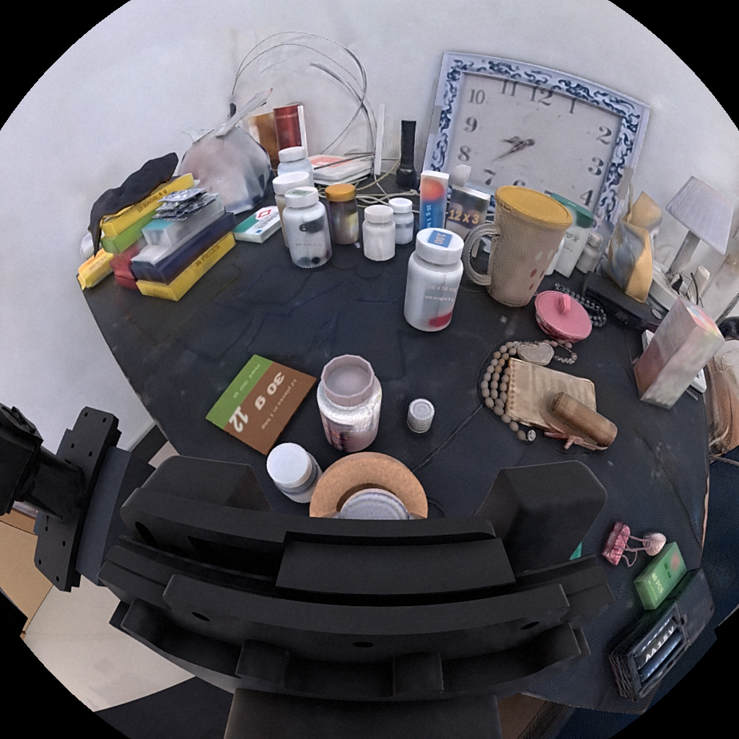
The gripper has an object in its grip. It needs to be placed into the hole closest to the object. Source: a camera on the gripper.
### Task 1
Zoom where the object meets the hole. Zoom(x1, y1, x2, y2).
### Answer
zoom(310, 440, 430, 560)
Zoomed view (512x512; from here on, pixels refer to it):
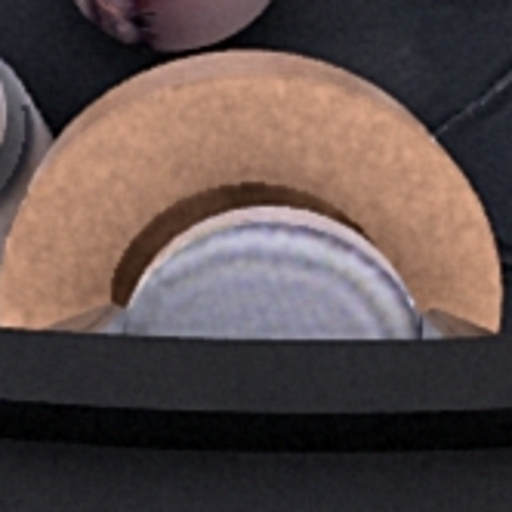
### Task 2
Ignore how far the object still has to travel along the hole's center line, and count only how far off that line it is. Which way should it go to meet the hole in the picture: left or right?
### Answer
Left
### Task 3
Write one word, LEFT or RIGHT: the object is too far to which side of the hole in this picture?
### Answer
RIGHT
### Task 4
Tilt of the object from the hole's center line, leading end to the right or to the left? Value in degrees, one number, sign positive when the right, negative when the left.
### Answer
4
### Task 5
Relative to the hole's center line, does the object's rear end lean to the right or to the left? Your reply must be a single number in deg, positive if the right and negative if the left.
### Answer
-4
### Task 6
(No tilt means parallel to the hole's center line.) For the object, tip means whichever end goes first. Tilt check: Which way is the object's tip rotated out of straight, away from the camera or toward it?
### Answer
The tip is rotated 9° away from the camera.
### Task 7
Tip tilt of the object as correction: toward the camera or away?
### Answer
As correction, the tip should be tilted 9° toward the camera.
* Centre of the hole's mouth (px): [252, 317]
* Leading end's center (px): [271, 342]
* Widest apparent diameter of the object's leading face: 289 px
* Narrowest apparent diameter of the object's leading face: 266 px
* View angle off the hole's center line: 22 deg
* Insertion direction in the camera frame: [-0.06, 0.10, 0.99]
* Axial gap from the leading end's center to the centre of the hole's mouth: 8.7 mm
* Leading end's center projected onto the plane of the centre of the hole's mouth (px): [267, 318]
